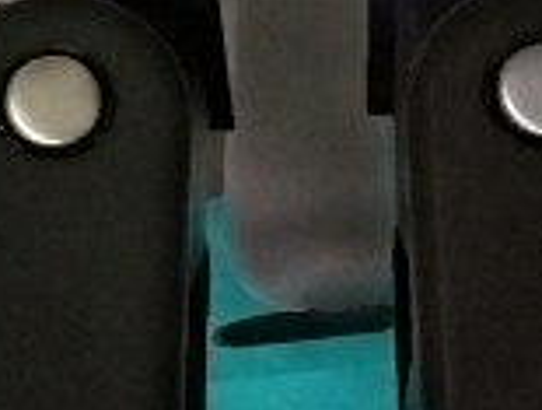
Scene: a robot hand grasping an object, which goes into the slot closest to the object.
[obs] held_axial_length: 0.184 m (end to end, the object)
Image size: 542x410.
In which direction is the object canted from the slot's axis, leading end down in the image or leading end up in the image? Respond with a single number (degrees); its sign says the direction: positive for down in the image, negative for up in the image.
3
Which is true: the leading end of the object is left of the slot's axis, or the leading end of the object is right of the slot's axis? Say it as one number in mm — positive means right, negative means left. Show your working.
Leading end at [315, 305], slot at [306, 324]
Gap along the axis ≈ 3.2 mm
Pushed straight in, it lands at [325, 320]
Its miss has a component of 20.0 px right
Scale that way ≈ 10.79 px/mm
Offset = 20.0 / 10.79 = 1.9 mm
Final answer: 1.9
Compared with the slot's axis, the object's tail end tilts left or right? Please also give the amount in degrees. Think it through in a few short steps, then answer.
Leading end at [315, 305]
30 mm back along its center line: [305, 108]
If it were straight, that would be at [208, 141]
The difference has a component of 96.7 px right
At about 12.32 px/mm, that's 96.7 / 12.32 = 7.8 mm
Its tail end leans asin(7.8 / 30) = 15° that way, so its leading end points left
Final answer: 15° right
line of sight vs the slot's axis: 30°
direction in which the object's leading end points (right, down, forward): [0.13, 0.67, 0.73]
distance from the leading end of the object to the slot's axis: 1.9 mm
